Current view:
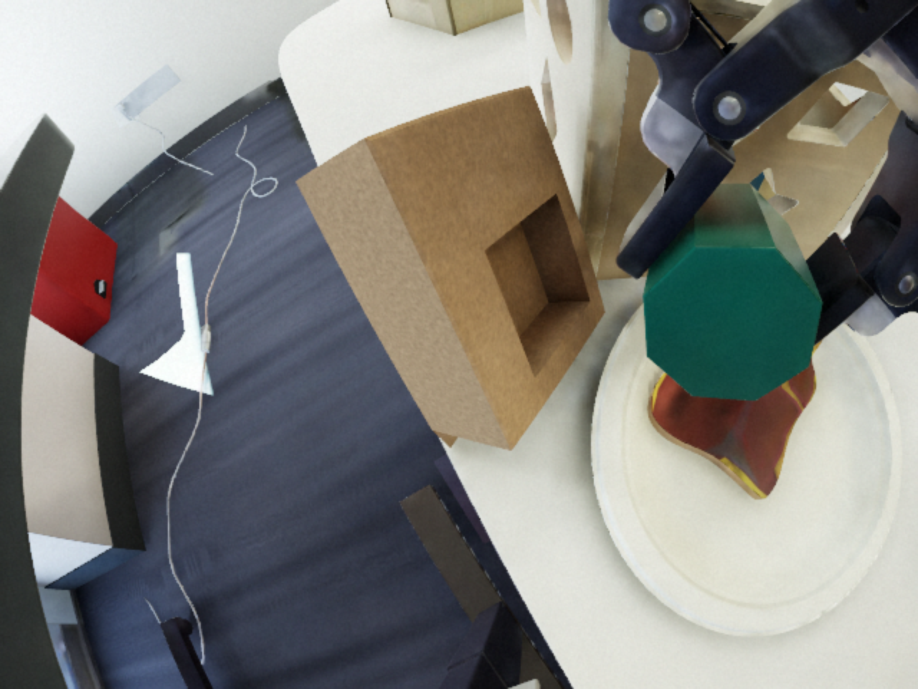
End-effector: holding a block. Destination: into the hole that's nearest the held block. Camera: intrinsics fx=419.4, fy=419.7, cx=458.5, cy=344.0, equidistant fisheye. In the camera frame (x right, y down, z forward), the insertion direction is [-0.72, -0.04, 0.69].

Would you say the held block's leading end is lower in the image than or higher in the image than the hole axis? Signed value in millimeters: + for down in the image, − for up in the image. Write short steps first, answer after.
Leading end at (654, 281), hole at (547, 280)
Gap along the axis ≈ 32.5 mm
Pushed straight in, it lands at (545, 285)
Its miss has a component of 5.3 px down in the image
Scale that way ≈ 3.46 px/mm
Offset = 5.3 / 3.46 = 1.5 mm
So: +1.5
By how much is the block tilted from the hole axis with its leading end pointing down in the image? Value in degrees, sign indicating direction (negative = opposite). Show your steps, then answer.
Leading end at (654, 281)
30 mm back along its center line: (771, 285)
If it were straight, that would be at (772, 280)
The difference has a component of 4.9 px down in the image
At about 4.36 px/mm, that's 4.9 / 4.36 = 1.1 mm
Its back end leans asin(1.1 / 30) = 2° that way, so its leading end points up in the image
So: -2
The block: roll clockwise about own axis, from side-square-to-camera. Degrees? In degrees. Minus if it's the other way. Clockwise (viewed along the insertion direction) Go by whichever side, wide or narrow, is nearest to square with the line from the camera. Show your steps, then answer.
Across its leading end, its midline runs from (651, 247) to (656, 313)
Square to the camera, that would run from (653, 244) to (653, 319)
So it's rolled about 30° counterclockwise
So: -30
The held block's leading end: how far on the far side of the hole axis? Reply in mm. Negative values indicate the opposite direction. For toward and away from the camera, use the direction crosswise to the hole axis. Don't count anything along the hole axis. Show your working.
Leading end at (654, 281), hole at (547, 280)
Gap along the axis ≈ 32.5 mm
Pushed straight in, it lands at (545, 285)
Its miss has a component of 2.1 px towards the camera
Scale that way ≈ 1.82 px/mm
Offset = 2.1 / 1.82 = 1.2 mm
So: -1.2
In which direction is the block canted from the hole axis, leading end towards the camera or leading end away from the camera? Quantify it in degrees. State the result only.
Towards, 11°
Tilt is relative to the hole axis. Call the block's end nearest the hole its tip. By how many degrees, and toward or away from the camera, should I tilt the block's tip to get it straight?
11 degrees, away from the camera.
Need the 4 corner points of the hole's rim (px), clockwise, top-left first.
(484, 250), (556, 193), (590, 301), (534, 378)
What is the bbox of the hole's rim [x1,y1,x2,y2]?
[484, 193, 590, 378]
